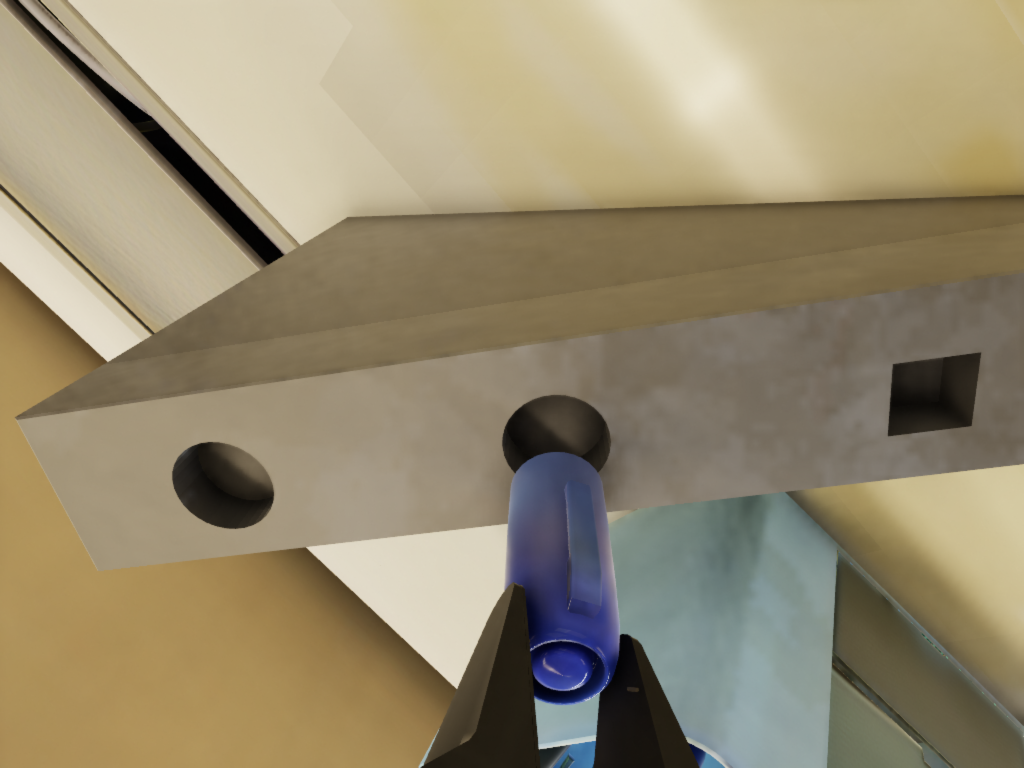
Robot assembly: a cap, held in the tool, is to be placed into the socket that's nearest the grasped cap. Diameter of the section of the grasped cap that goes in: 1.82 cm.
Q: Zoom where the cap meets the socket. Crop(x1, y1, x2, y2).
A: crop(380, 310, 780, 710)
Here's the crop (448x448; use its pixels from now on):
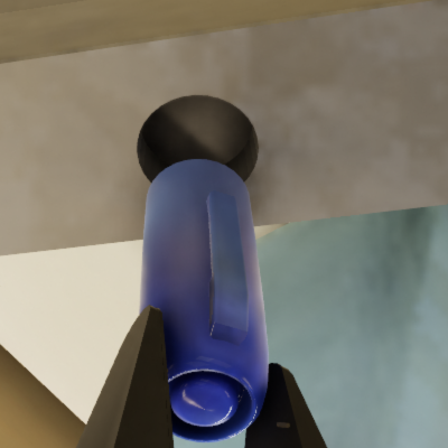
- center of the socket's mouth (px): (197, 150)
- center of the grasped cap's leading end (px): (197, 201)
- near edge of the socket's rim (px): (195, 94)
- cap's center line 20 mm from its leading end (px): (200, 276)
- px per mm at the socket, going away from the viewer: 4.9
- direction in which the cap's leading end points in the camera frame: [0.04, -0.41, 0.91]
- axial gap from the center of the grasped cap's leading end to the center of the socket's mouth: 5.6 mm
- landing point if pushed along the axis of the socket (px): (197, 184)
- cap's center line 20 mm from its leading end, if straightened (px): (200, 275)
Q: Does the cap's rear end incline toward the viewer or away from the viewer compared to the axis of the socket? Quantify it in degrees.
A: 0 degrees
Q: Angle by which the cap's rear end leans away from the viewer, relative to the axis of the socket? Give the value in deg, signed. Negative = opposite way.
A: 0
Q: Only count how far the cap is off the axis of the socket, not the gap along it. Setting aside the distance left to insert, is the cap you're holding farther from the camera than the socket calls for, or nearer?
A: Farther
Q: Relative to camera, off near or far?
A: Far
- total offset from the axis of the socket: 7.2 mm
